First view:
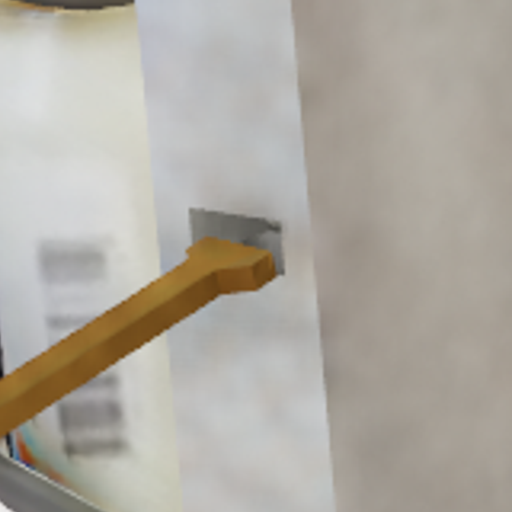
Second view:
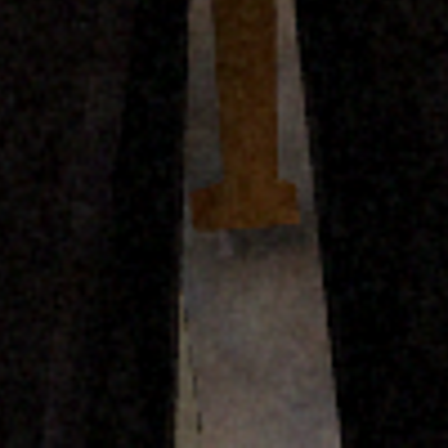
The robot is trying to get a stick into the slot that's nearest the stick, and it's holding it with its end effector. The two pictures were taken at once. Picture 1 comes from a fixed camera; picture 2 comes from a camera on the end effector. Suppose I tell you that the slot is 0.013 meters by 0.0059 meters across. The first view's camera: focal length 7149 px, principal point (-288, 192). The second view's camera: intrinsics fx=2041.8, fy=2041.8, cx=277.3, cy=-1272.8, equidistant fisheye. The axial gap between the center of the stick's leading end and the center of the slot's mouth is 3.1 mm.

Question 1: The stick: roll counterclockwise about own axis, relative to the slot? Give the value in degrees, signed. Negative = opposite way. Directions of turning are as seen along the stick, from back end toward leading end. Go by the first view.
-1

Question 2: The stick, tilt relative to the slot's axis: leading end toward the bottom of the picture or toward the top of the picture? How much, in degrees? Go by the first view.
10° up

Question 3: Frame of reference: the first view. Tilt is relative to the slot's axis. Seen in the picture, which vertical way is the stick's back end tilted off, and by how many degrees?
Down, 10°

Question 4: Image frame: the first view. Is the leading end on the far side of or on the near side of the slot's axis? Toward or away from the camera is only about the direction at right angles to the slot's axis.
near side

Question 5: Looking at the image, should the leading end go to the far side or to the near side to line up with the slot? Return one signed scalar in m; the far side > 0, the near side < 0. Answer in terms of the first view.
0.0031

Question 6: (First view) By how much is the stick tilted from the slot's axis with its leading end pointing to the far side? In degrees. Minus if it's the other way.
-10

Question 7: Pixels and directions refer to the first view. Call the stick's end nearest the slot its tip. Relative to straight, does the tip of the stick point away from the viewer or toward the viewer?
toward

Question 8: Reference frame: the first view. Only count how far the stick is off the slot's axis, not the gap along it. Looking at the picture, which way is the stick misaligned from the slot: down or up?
Down

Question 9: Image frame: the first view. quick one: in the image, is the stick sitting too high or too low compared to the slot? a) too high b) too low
b
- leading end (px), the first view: (242, 255)
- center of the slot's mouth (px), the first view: (236, 241)
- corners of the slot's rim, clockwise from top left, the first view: (187, 206), (281, 221), (285, 276), (192, 260)
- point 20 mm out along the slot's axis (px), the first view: (106, 292)
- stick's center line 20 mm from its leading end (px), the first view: (105, 344)
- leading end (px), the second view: (245, 214)
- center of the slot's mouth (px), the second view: (286, 218)
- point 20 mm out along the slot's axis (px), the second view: (268, 178)
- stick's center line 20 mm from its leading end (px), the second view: (241, 126)
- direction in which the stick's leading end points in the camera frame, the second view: [0.01, 0.91, 0.41]
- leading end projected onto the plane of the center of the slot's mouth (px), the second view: (248, 220)
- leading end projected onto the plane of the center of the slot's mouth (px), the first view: (262, 248)

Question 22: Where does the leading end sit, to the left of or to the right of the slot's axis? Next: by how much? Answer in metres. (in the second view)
0.0035 m left
